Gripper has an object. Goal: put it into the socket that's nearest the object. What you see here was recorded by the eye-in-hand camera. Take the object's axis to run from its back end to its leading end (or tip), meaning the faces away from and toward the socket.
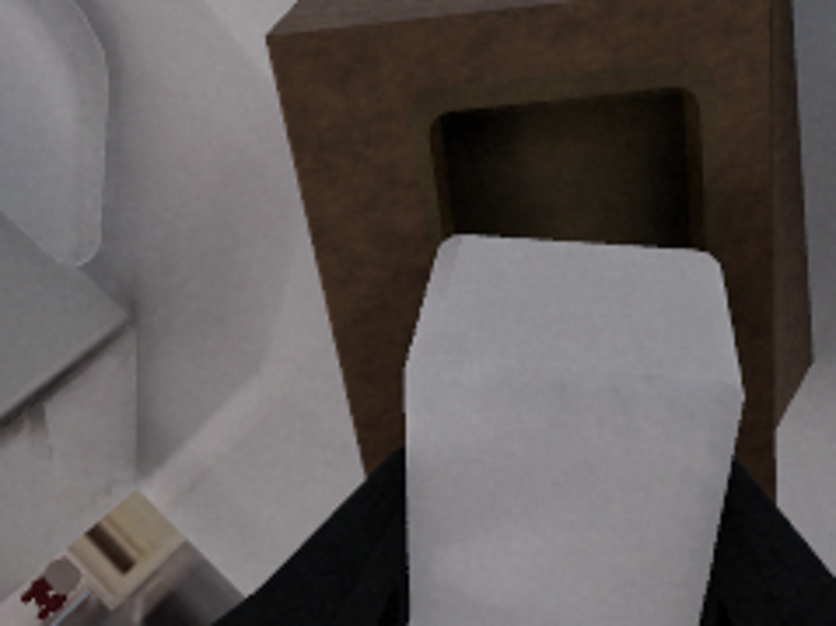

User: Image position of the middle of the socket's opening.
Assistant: x=575, y=289

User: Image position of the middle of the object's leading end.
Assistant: x=563, y=408

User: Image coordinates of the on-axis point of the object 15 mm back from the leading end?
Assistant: x=557, y=503

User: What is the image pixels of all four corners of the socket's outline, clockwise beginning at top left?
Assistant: x=415, y=115, x=699, y=84, x=713, y=437, x=473, y=458

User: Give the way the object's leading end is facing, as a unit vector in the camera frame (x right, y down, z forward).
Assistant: [0.09, -0.49, 0.87]

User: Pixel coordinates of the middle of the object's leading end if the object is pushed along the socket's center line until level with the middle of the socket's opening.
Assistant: x=558, y=344

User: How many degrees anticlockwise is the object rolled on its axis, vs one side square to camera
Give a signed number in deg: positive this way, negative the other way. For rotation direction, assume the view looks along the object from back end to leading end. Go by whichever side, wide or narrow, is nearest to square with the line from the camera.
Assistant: 0

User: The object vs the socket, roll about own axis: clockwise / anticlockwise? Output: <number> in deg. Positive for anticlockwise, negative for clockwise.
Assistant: -8

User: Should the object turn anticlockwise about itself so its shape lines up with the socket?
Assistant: Yes

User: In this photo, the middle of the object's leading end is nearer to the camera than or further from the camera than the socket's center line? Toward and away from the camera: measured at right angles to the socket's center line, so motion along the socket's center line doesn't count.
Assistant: Further

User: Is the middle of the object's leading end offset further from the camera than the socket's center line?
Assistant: Yes

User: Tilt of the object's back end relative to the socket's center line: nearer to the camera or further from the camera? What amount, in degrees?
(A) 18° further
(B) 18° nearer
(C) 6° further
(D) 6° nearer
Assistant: C

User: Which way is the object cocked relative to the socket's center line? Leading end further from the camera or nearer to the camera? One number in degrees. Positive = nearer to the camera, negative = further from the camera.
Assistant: 6

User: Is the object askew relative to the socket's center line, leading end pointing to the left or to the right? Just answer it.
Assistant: Right

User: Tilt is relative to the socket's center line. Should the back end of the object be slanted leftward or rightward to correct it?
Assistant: It should be slanted rightward.
